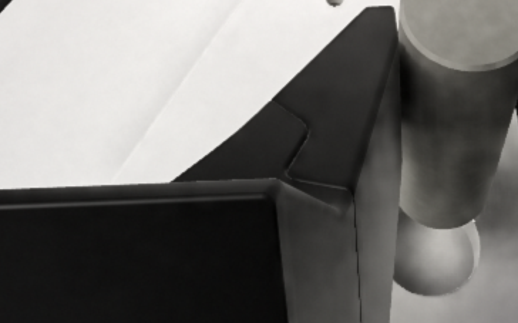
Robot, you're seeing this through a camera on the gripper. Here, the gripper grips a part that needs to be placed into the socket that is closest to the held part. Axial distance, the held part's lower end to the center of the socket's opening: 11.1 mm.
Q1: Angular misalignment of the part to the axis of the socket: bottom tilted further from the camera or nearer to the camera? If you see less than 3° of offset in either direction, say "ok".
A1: ok

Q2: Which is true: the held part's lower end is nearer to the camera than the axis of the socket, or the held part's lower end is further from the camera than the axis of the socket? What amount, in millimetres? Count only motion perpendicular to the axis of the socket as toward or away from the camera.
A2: 6.3 mm further

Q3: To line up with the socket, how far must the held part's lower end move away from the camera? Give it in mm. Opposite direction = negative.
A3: -6.3

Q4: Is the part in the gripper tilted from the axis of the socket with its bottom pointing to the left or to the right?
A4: right
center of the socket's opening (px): (428, 242)
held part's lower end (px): (440, 181)
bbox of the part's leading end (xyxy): [391, 135, 489, 230]
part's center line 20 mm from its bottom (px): (449, 125)
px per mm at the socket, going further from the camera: 5.9
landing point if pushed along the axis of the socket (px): (434, 206)
